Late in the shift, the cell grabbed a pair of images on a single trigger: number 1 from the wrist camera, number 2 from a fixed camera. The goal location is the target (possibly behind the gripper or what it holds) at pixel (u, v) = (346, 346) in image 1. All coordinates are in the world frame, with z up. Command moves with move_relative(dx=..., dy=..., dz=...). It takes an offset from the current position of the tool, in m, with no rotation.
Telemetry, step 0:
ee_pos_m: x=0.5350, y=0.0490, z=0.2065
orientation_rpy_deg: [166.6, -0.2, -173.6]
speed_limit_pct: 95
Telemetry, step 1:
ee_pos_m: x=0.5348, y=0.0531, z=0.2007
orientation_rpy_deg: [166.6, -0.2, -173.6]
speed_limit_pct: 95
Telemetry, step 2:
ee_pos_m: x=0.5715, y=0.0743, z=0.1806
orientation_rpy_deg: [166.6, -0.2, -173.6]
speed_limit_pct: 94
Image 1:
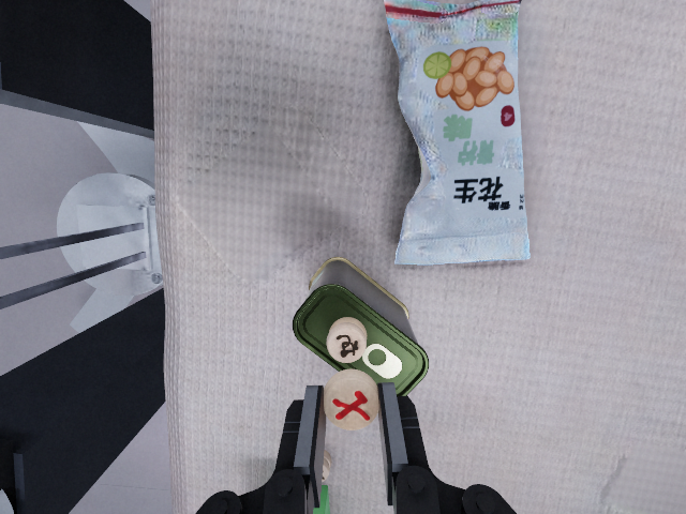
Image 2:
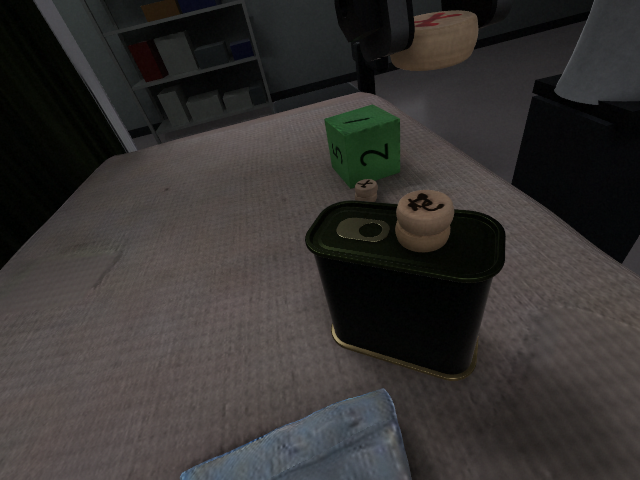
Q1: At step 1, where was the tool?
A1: x=0.5348, y=0.0531, z=0.2007
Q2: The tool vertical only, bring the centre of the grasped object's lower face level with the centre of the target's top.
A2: move_relative(dx=0.0000, dy=0.0000, dz=-0.0581)
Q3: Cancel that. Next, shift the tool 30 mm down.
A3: move_relative(dx=0.0000, dy=0.0000, dz=-0.0300)
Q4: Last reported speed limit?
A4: 94%
